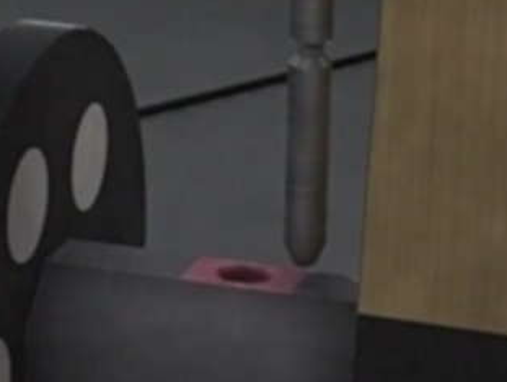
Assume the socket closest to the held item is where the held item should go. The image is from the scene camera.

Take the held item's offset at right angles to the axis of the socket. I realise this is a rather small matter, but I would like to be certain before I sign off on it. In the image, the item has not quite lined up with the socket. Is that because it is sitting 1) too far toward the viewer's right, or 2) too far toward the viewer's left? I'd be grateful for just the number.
1

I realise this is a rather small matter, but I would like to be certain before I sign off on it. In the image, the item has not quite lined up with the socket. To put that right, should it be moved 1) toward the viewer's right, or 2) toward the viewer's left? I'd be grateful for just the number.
2

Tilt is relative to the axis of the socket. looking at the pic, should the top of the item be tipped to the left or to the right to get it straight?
right

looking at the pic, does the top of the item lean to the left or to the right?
left

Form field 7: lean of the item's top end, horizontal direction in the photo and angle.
Left, 2°

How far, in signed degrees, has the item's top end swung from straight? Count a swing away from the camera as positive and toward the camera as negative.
-7°
